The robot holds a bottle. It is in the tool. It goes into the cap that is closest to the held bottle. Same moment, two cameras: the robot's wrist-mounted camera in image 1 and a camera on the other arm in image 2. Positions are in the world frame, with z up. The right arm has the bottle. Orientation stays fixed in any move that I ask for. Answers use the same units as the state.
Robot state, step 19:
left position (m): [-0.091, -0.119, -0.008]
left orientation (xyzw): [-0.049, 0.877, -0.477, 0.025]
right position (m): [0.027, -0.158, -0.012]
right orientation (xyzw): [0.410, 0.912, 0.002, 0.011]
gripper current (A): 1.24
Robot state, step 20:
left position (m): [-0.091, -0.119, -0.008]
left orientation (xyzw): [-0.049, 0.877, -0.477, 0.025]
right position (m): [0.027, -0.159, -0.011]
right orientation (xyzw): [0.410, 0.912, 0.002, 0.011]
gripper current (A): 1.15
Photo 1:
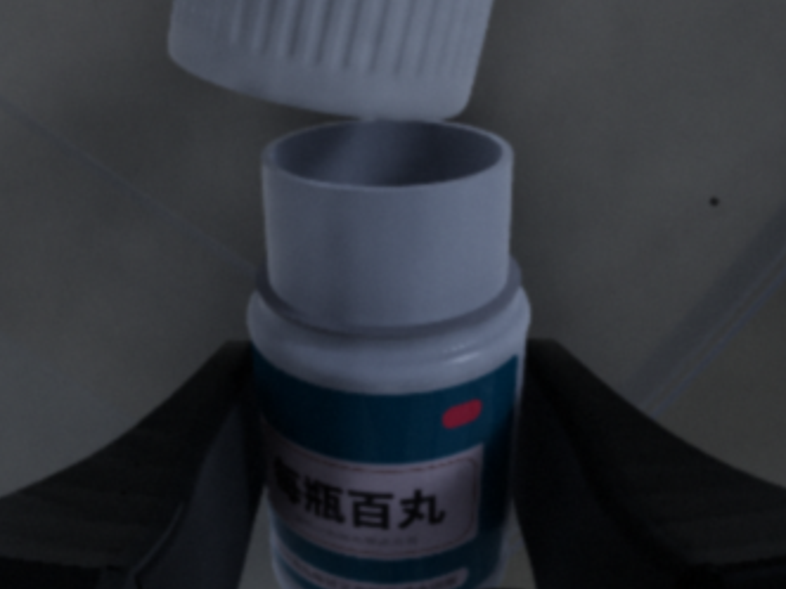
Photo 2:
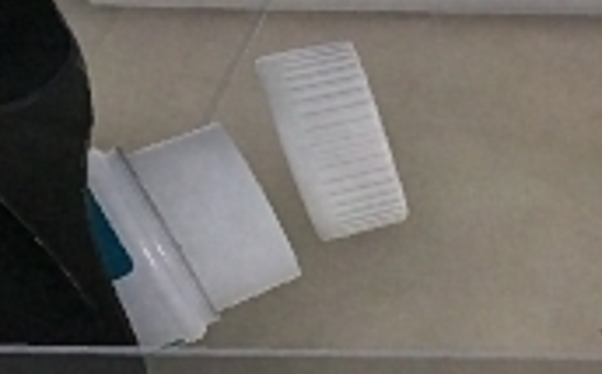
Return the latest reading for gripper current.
1.15 A
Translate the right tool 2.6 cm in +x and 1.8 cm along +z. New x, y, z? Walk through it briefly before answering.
Now at [0.027, -0.159, -0.011]
Move by [0.026, 0.000, 0.018]
x: 0.027 + 0.026 = 0.053
y: -0.159 + 0.000 = -0.159
z: -0.011 + 0.018 = 0.007
=> [0.053, -0.159, 0.007]
